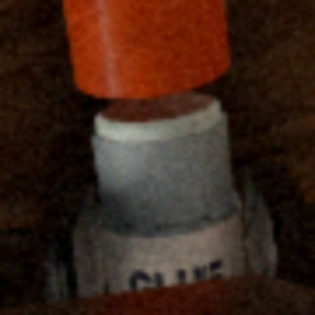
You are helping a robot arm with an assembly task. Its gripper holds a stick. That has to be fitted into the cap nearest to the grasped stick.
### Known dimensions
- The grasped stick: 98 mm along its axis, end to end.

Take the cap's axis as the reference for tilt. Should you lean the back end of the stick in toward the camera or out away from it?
away

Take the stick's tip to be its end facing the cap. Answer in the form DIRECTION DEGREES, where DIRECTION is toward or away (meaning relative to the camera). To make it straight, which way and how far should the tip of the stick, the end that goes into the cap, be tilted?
toward 6

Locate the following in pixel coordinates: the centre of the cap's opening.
(153, 72)

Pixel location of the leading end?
(156, 105)

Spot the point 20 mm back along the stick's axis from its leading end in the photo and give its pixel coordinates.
(168, 209)

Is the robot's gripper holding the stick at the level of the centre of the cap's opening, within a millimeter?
No

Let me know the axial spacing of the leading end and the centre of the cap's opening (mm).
6

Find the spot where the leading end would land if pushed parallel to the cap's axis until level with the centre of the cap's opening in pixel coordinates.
(151, 72)

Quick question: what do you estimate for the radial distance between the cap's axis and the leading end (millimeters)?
0
